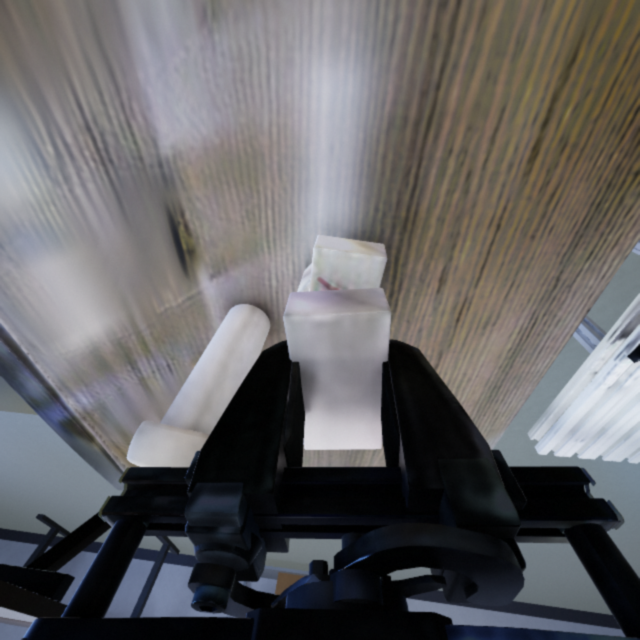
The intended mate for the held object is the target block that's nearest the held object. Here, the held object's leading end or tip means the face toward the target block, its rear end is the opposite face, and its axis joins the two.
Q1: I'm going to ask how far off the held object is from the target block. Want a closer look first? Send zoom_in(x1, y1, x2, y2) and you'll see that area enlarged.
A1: zoom_in(210, 190, 500, 480)
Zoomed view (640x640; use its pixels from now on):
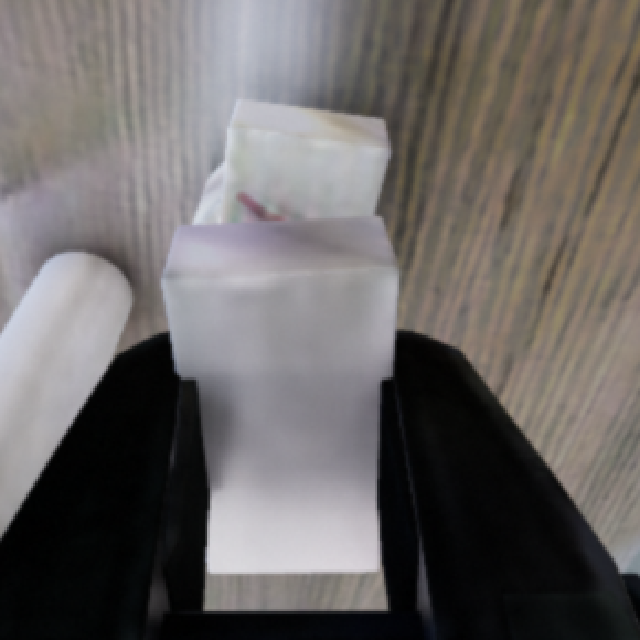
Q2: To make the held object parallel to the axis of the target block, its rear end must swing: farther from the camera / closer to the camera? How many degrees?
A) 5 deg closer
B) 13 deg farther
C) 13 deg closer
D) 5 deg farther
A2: D
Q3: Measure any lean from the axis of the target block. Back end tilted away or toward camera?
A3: toward
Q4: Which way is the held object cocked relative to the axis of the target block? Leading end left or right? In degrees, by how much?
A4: 4 deg left
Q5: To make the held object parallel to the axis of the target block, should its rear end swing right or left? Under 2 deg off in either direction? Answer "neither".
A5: left
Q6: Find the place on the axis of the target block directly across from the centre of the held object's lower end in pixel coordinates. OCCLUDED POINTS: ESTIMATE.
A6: [277, 377]
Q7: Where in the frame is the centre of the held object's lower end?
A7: [285, 380]
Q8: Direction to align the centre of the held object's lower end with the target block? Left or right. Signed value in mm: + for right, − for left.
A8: -1.3
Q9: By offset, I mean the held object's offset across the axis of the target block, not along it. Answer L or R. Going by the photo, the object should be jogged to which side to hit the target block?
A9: L
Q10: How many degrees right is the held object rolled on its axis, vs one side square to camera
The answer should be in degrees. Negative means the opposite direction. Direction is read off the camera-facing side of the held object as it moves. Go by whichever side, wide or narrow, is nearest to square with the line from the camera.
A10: -1
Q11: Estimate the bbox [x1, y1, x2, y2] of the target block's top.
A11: [203, 126, 396, 388]
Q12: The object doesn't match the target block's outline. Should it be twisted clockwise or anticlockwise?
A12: clockwise
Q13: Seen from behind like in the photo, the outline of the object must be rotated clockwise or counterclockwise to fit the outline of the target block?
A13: clockwise
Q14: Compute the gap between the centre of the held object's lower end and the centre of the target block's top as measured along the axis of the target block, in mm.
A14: 29.0
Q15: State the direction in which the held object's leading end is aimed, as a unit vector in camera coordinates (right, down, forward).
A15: [0.04, -0.52, 0.85]
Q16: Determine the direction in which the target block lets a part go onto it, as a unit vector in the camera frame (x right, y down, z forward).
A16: [0.10, -0.59, 0.80]
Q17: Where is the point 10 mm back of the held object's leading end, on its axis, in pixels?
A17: [286, 423]
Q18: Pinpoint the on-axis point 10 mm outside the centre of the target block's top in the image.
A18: [283, 306]
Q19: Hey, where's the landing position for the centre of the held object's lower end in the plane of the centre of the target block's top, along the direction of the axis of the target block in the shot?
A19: [292, 278]
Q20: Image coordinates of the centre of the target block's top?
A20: [286, 275]
